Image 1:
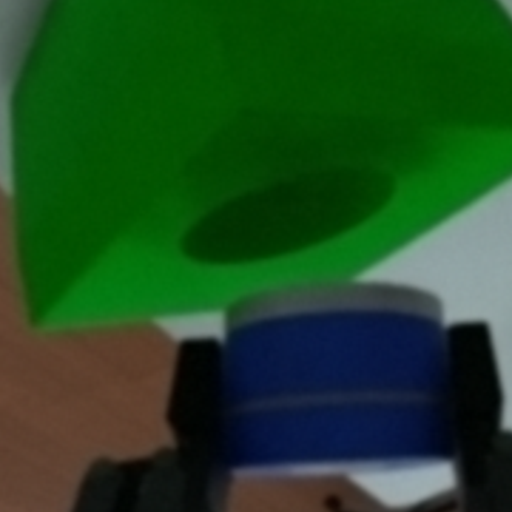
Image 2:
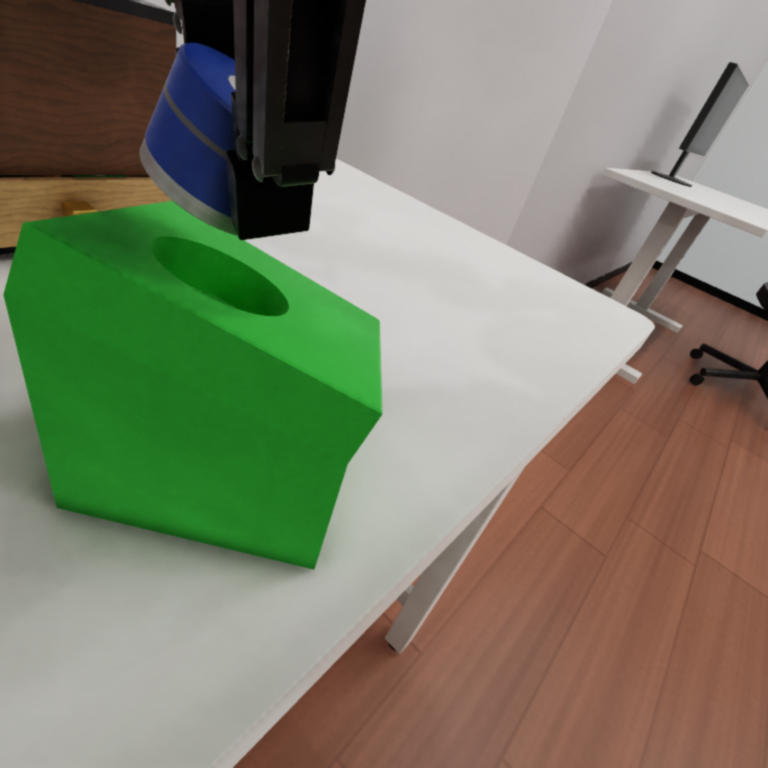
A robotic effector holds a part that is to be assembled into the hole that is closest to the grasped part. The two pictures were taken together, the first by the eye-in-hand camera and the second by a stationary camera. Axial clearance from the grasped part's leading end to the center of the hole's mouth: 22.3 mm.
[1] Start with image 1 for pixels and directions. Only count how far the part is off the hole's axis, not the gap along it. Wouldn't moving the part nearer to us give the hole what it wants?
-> No
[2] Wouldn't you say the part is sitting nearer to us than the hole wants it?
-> Yes
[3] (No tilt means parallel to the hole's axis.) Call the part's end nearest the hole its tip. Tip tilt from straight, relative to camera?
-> 3° away from the camera.
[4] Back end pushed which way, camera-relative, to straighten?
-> Away from the camera.
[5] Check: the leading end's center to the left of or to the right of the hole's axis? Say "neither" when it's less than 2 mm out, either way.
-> Right
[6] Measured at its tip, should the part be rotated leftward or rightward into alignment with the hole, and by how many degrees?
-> Leftward, 15°
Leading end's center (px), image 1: (333, 311)
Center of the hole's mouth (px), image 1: (289, 220)
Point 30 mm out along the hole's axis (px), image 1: (336, 367)
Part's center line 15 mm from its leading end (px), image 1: (337, 398)
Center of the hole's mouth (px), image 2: (224, 275)
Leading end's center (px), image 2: (212, 189)
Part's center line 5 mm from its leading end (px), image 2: (220, 174)
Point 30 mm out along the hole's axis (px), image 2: (266, 186)
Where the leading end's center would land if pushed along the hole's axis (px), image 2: (182, 260)
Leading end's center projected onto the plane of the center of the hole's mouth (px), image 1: (296, 195)
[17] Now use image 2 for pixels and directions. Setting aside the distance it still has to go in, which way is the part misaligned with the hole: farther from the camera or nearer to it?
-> Nearer
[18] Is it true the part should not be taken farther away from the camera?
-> No
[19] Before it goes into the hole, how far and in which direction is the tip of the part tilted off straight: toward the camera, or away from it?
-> 14° away from the camera
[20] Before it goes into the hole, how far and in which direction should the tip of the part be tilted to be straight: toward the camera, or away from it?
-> 14° toward the camera
